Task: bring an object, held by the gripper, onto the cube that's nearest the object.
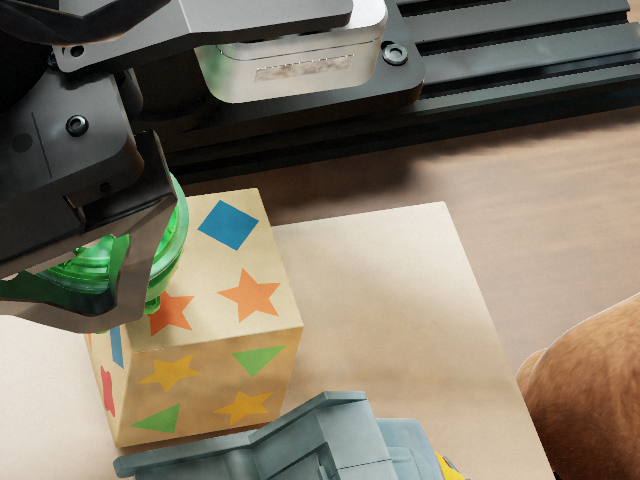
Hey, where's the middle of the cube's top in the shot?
[197, 266]
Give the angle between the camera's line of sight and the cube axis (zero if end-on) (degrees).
37°
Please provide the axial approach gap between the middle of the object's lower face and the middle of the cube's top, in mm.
14.5 mm
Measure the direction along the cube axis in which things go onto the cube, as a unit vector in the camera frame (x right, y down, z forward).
[-0.16, 0.59, 0.79]
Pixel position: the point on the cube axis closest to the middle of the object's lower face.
[203, 235]
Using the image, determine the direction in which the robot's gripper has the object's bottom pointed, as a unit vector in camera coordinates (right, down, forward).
[-0.14, 0.61, 0.78]
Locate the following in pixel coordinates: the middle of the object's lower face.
[86, 260]
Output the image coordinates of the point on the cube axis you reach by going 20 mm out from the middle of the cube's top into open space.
[205, 223]
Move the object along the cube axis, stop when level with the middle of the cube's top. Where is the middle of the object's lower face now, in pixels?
[82, 291]
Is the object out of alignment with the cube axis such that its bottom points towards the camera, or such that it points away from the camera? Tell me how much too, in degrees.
Towards, 1°
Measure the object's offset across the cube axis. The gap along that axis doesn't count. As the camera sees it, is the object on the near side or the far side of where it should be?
the near side
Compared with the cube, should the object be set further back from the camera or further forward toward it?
Further back
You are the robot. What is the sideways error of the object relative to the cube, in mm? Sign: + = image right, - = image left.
-30.0 mm
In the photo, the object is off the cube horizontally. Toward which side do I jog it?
The right side
